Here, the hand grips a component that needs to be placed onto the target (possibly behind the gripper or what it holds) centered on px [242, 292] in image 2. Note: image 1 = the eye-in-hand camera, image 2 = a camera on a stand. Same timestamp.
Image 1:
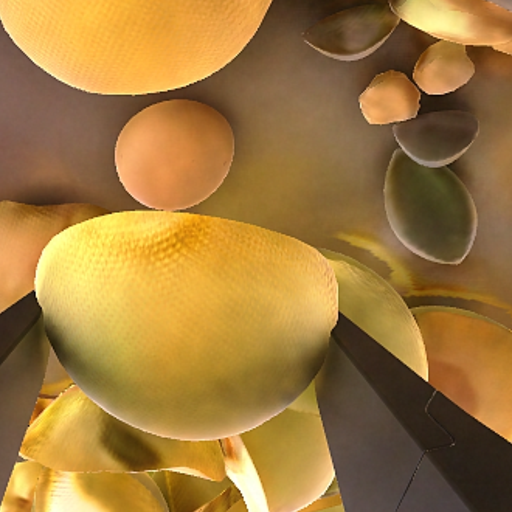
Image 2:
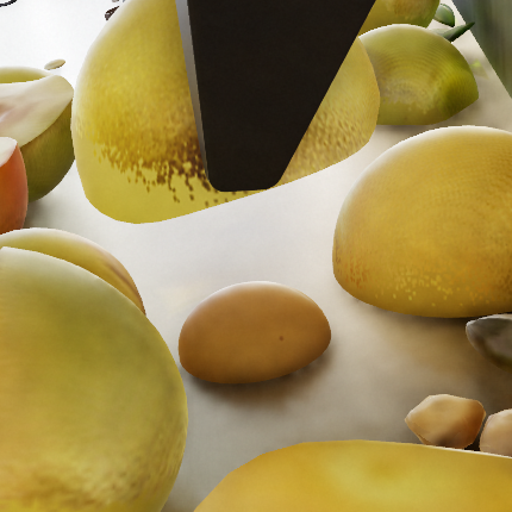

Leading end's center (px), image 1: (183, 291)
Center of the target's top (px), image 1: (172, 189)
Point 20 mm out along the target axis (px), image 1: (170, 251)
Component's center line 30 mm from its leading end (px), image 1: (178, 422)
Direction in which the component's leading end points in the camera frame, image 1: [0.07, -0.83, 0.55]
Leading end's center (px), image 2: (227, 145)
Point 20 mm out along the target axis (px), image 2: (223, 207)
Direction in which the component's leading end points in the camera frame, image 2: [0.27, 0.79, 0.55]
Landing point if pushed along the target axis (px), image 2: (257, 295)
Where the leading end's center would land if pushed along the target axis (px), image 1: (185, 182)

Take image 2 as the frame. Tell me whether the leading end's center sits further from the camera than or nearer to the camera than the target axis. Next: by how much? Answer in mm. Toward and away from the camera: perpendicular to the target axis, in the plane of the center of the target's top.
Nearer, 2.7 mm

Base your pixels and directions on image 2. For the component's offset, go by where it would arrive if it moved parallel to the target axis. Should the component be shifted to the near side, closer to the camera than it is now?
No

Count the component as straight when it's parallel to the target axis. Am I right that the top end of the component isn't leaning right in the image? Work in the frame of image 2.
Yes

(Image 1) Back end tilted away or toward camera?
away
